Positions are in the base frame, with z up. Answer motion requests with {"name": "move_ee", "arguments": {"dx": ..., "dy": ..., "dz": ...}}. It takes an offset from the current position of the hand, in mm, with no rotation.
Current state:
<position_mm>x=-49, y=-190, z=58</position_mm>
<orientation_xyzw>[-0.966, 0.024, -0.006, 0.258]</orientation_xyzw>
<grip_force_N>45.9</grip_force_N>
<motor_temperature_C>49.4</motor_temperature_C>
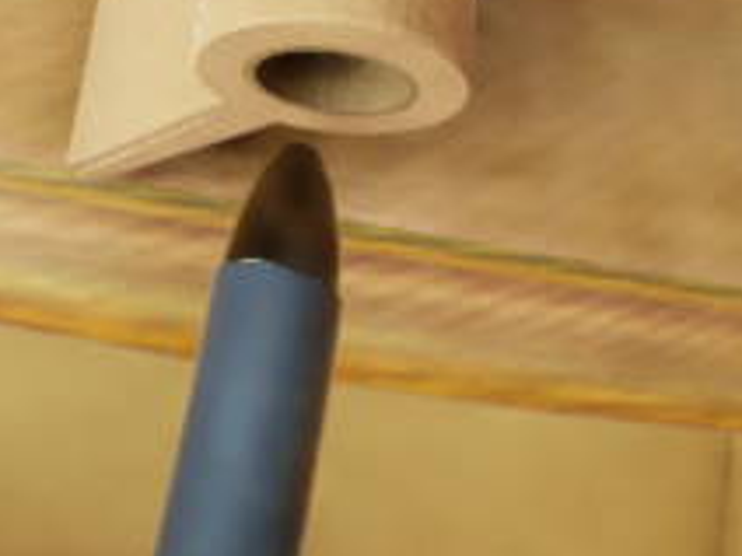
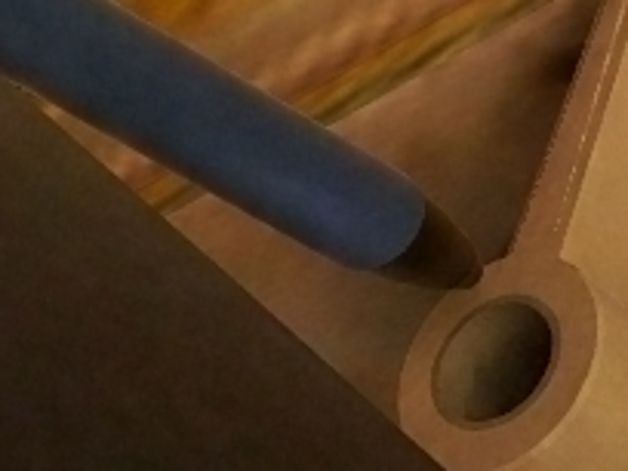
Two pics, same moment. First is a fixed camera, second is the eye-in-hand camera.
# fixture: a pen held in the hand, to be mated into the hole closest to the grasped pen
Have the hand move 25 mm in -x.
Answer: {"name": "move_ee", "arguments": {"dx": -25, "dy": 0, "dz": 0}}
